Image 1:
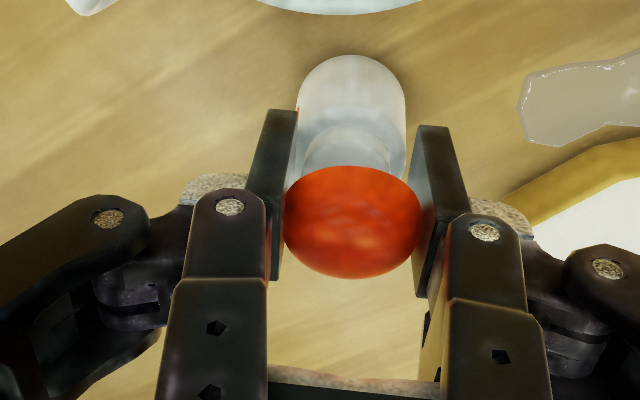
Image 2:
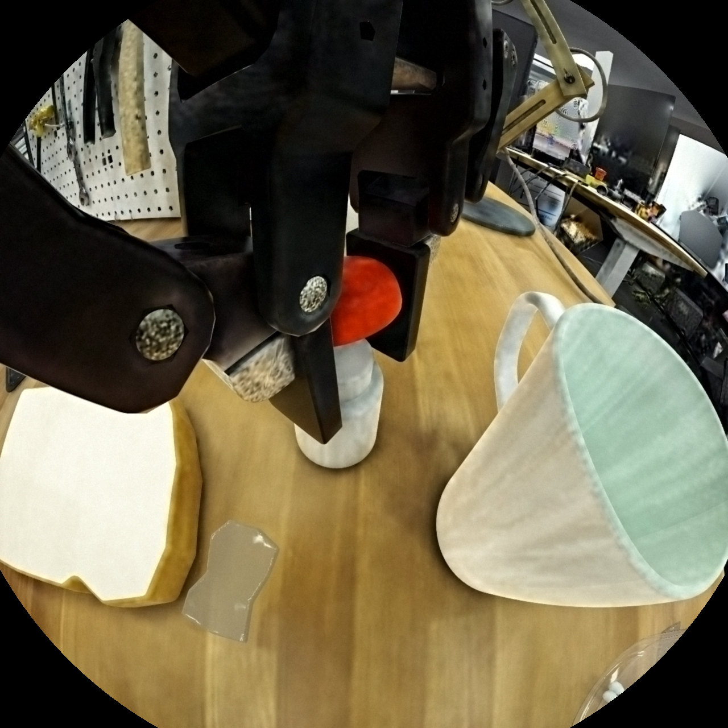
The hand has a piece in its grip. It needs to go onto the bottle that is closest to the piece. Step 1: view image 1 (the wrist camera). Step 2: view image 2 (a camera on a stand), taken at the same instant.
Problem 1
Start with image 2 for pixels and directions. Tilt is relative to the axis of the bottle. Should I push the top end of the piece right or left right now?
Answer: Right
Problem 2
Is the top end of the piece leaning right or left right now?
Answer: Left
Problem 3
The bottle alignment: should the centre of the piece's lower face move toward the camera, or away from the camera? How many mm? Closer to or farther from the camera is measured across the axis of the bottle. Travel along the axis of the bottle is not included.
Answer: away, 2.6 mm
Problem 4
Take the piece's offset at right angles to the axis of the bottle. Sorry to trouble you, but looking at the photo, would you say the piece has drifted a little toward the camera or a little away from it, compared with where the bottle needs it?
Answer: toward
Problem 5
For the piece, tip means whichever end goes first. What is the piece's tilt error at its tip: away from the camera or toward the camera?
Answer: The tip is off by 12.4° toward the camera.
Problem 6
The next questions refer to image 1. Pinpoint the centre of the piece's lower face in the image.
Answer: (351, 211)
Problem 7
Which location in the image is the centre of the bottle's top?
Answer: (345, 182)
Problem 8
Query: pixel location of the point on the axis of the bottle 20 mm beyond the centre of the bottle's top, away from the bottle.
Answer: (342, 226)
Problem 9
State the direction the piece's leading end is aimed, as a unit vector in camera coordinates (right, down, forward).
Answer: [0.08, -0.77, 0.63]
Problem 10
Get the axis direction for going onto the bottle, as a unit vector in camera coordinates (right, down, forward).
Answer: [0.07, -0.51, 0.86]
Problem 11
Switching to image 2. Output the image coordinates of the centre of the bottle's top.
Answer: (336, 352)
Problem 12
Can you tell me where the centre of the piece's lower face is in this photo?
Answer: (341, 312)
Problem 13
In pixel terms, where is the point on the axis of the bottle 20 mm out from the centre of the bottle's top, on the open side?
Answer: (337, 296)
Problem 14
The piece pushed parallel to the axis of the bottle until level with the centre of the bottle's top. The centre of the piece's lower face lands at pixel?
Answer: (339, 359)
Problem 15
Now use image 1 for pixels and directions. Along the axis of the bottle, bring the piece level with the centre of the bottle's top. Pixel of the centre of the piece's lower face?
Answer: (352, 174)
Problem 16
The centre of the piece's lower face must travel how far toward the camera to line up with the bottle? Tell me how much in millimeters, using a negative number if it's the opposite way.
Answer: -2.3
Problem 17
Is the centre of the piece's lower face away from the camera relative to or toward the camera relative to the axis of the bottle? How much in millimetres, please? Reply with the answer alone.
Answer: toward, 2.3 mm
